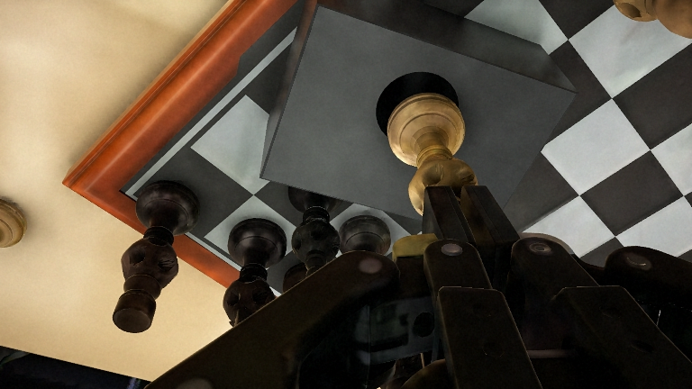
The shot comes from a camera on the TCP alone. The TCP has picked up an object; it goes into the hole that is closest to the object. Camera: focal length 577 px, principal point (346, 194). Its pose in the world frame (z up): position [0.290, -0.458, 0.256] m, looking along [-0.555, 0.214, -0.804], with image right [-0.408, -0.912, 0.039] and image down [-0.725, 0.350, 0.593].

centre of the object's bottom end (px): (424, 126)
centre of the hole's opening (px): (417, 110)
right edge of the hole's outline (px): (457, 97)
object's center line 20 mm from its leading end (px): (432, 153)
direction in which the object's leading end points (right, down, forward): [-0.03, -0.57, 0.82]
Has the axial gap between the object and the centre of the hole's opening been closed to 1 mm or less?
yes
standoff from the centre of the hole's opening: 1 mm
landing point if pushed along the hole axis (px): (424, 125)
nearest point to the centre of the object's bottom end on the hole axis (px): (417, 111)
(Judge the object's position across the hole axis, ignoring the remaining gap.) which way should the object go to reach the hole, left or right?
left
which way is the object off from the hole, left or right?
right
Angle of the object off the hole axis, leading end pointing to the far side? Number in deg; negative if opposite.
2
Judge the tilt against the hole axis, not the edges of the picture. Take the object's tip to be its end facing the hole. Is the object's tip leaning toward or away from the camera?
It's leaning away from the camera.
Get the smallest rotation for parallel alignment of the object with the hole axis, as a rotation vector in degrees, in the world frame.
[0, -2, 0]
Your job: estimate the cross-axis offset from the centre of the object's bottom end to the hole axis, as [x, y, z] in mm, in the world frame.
[7.0, 0.2, 0.0]
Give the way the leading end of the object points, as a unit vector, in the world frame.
[-0.03, 0.01, -1.00]
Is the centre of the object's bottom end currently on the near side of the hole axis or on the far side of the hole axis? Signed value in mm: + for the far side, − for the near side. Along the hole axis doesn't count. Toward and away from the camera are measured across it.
7
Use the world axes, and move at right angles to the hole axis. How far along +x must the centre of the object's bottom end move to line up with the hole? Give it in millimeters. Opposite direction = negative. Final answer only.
7
